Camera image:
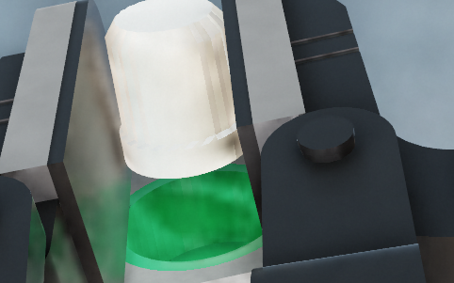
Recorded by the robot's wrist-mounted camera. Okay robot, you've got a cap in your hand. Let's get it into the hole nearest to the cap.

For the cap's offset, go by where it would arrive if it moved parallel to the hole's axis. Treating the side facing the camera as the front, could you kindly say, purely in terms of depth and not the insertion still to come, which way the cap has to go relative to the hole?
Toward the front
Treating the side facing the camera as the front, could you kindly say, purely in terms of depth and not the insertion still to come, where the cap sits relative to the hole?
Behind it
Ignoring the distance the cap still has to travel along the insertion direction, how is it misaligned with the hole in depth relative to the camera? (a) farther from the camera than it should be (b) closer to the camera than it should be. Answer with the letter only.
a
